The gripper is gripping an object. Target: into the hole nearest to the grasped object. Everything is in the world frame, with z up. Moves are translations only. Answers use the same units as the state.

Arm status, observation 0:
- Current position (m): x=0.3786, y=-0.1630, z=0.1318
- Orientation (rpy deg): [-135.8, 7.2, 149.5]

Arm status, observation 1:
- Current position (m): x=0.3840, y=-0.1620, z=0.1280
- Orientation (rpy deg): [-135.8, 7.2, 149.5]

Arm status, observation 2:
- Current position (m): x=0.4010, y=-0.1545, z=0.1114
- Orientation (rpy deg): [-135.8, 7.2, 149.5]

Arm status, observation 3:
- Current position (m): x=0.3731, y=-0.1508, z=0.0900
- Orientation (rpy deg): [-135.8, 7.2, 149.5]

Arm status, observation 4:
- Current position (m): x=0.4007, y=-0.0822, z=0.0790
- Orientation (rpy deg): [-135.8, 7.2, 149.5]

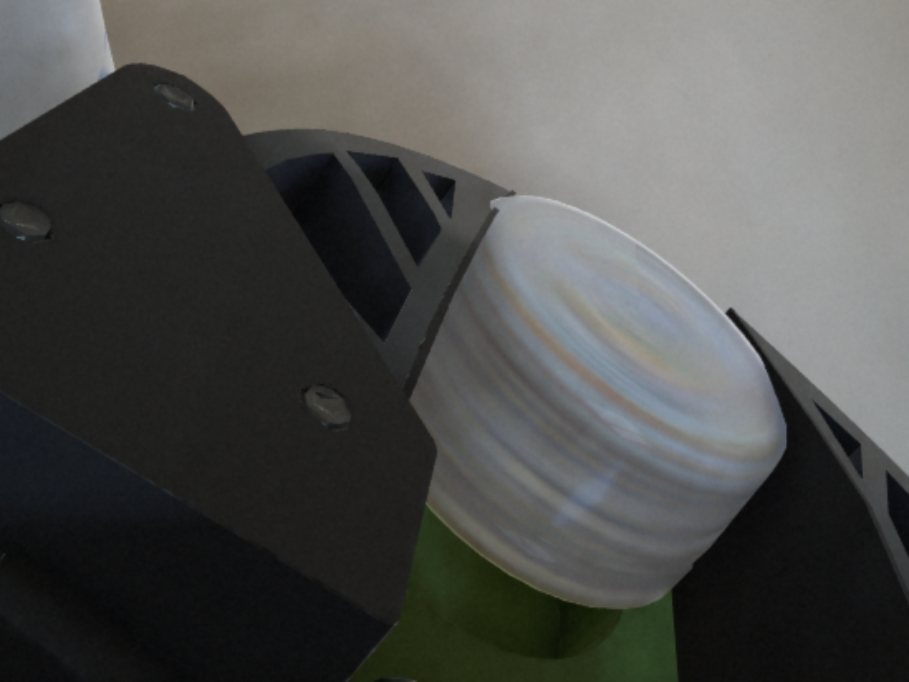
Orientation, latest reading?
[-135.8, 7.2, 149.5]
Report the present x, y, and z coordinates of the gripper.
x=0.4007, y=-0.0822, z=0.0790
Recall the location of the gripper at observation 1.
x=0.3840, y=-0.1620, z=0.1280
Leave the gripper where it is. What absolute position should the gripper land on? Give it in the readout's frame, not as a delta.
x=0.4007, y=-0.0822, z=0.0790
